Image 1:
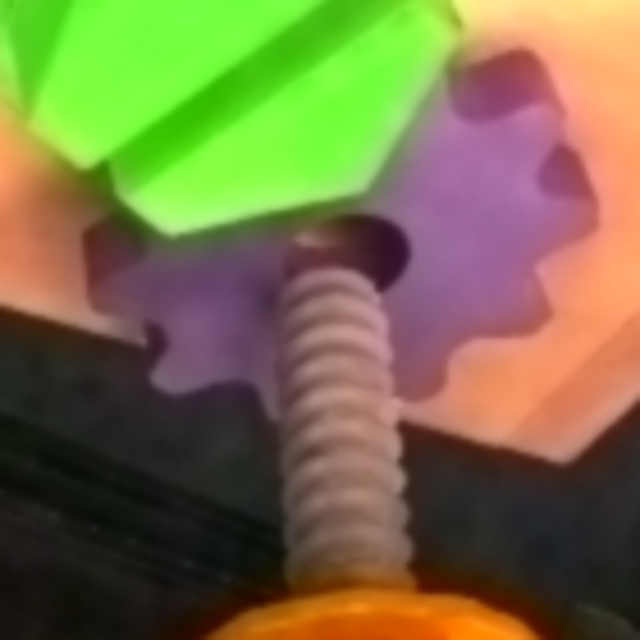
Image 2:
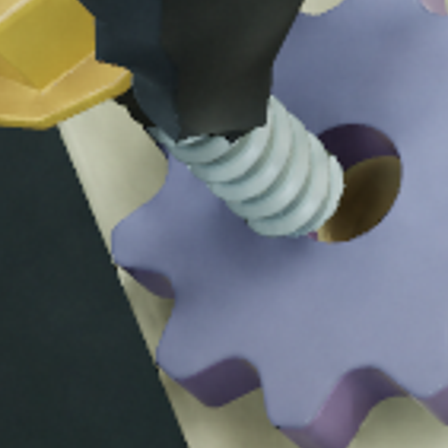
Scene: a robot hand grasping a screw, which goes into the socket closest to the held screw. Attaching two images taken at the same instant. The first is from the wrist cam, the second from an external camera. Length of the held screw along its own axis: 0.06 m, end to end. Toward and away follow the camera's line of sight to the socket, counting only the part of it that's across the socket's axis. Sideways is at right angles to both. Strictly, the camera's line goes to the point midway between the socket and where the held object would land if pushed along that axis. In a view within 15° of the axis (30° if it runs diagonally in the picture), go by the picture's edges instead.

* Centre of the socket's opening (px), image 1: (347,261)
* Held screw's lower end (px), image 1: (325,300)
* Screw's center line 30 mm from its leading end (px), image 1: (343,534)
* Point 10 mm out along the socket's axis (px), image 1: (364,333)
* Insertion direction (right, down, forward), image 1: [-0.15, -0.75, 0.65]
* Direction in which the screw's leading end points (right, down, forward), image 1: [-0.04, -0.73, 0.68]
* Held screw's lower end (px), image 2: (298,193)
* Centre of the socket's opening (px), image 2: (342,182)
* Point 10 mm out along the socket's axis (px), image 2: (302,144)
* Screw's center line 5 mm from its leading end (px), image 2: (275,171)
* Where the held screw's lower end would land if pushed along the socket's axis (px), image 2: (306,200)
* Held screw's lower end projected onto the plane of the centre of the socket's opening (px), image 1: (322,286)
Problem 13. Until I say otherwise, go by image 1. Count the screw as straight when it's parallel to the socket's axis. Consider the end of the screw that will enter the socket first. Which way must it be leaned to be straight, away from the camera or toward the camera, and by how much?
Toward the camera, 3°
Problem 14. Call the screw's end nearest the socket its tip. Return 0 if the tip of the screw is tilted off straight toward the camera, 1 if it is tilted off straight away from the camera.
1
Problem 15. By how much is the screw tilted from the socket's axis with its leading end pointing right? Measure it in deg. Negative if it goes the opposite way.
6
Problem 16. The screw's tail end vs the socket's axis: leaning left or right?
Left
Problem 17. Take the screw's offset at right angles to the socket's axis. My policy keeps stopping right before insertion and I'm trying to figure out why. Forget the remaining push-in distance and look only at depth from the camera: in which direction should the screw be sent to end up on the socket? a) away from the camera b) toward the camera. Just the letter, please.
b
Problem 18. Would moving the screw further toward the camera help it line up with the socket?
Yes
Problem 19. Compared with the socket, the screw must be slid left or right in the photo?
Right
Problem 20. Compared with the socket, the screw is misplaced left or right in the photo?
Left
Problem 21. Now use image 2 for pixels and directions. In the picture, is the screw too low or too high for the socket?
It's too low in the picture.
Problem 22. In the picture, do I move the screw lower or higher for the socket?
Move it higher in the picture.
